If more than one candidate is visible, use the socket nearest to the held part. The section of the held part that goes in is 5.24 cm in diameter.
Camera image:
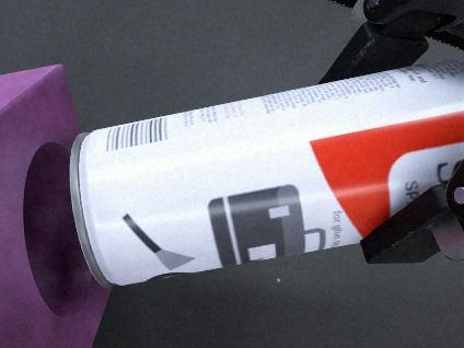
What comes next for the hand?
Swing the held part's rear end 3° toward the bottom of the picture and 4° to the near side, pivoting on its leading end. Move the held part 4.3 mm toward the bottom of the picture and 14.3 mm to the near side. Then push it straight in.

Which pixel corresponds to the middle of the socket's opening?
(63, 227)

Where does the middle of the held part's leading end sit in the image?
(95, 209)

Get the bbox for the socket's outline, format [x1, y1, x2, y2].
[23, 142, 93, 317]

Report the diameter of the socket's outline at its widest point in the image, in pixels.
176

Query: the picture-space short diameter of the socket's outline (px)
69

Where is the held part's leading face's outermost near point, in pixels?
(72, 211)

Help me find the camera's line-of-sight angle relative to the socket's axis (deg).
68

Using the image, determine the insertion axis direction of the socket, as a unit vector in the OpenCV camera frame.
[-0.98, 0.16, 0.15]

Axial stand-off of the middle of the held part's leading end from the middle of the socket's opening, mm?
6.1 mm

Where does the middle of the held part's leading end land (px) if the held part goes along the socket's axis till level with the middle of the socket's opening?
(78, 211)

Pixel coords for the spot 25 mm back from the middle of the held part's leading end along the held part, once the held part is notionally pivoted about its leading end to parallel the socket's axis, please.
(167, 198)
